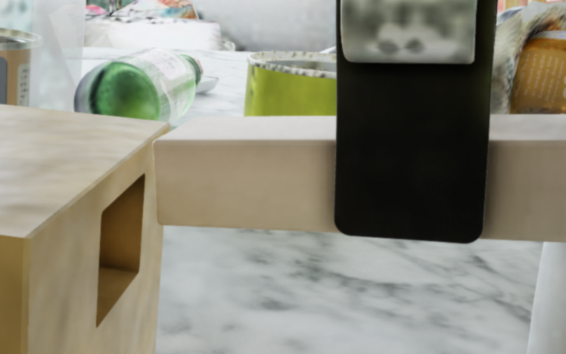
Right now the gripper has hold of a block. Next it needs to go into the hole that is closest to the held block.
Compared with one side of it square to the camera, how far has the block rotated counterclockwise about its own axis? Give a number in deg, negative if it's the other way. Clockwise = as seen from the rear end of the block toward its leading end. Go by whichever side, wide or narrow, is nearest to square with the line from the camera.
+13
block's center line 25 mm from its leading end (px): (316, 170)
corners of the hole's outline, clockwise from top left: (101, 212), (145, 171), (139, 271), (95, 329)
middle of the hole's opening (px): (122, 245)
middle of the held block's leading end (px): (176, 167)
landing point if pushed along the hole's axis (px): (134, 163)
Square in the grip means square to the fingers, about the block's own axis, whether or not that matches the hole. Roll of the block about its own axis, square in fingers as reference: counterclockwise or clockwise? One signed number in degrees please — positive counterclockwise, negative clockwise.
+1
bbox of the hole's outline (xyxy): [95, 171, 145, 329]
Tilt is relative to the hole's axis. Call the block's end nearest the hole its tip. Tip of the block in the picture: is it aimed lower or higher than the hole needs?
lower
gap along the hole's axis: 8 mm
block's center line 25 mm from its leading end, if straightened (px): (317, 184)
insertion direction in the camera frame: [-0.98, -0.12, 0.18]
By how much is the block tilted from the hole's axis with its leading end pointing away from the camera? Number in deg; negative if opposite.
+8
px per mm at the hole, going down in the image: 5.6
